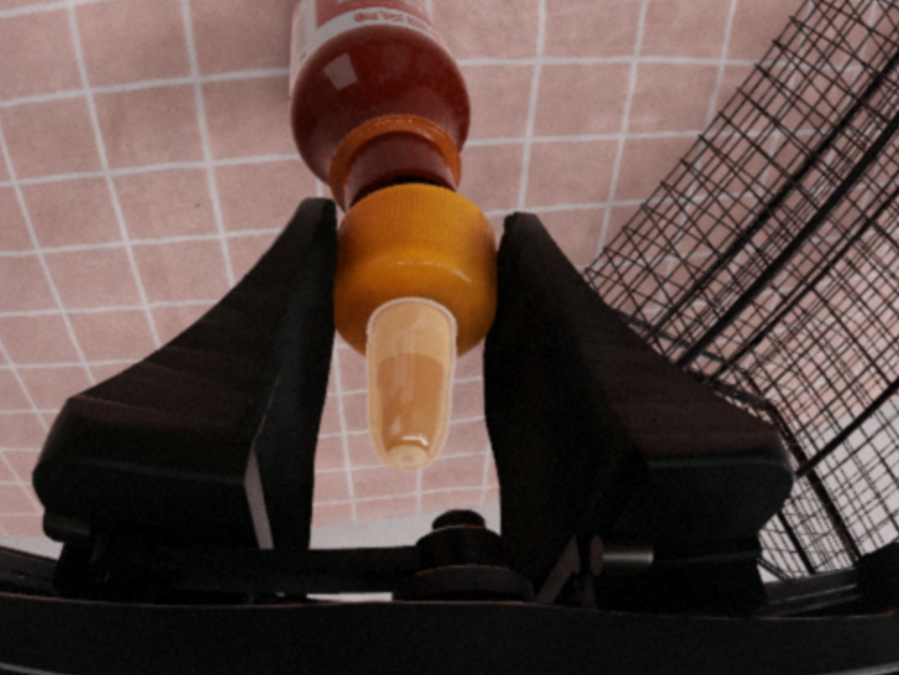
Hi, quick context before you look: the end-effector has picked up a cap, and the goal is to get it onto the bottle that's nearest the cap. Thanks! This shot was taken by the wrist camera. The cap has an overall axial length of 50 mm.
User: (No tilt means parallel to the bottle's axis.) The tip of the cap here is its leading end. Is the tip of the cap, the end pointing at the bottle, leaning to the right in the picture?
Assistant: Yes

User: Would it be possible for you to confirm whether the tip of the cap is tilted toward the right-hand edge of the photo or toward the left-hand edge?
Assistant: It is tilted toward the right-hand edge.

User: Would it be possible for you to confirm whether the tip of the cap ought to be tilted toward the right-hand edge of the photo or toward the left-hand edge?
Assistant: It ought to be tilted toward the left-hand edge.
